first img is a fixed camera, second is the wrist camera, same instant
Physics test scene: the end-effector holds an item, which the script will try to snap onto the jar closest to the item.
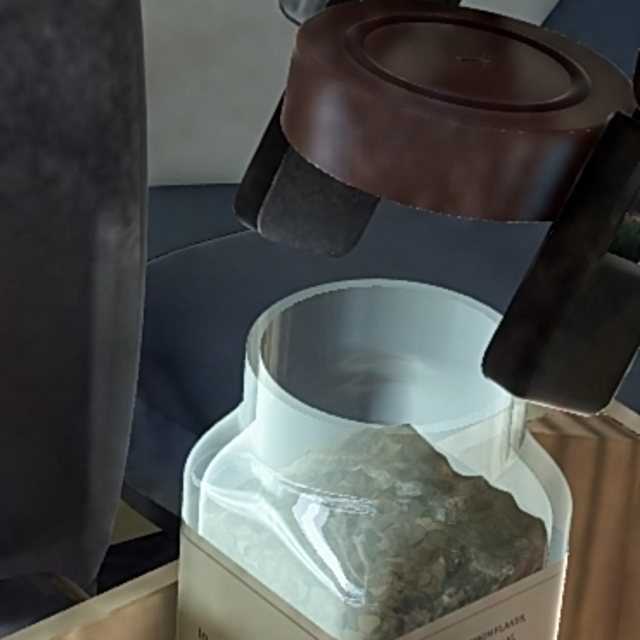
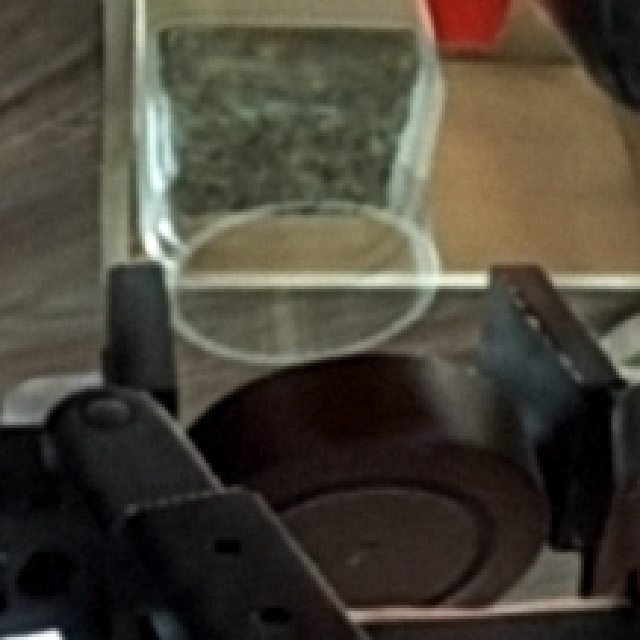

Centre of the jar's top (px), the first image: [388, 353]
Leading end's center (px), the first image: [447, 150]
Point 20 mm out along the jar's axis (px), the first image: [399, 226]
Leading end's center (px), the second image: [348, 474]
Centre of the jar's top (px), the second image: [300, 288]
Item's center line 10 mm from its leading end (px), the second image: [359, 543]
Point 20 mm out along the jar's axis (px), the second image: [315, 417]
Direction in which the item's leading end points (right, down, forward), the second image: [0.01, -0.73, 0.68]
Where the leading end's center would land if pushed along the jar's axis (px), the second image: [323, 266]
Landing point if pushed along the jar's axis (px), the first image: [428, 349]

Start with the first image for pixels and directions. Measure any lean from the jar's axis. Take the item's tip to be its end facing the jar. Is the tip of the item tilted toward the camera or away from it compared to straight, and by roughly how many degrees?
Toward the camera, 8°

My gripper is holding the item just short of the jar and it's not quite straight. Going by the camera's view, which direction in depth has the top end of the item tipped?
Away from the camera

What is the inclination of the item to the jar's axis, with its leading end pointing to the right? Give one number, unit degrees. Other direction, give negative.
-7

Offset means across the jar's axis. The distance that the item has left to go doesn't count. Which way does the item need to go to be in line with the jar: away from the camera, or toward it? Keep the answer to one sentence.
It needs to go toward the camera.

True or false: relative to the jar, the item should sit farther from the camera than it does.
False

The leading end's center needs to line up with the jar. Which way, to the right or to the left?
Left
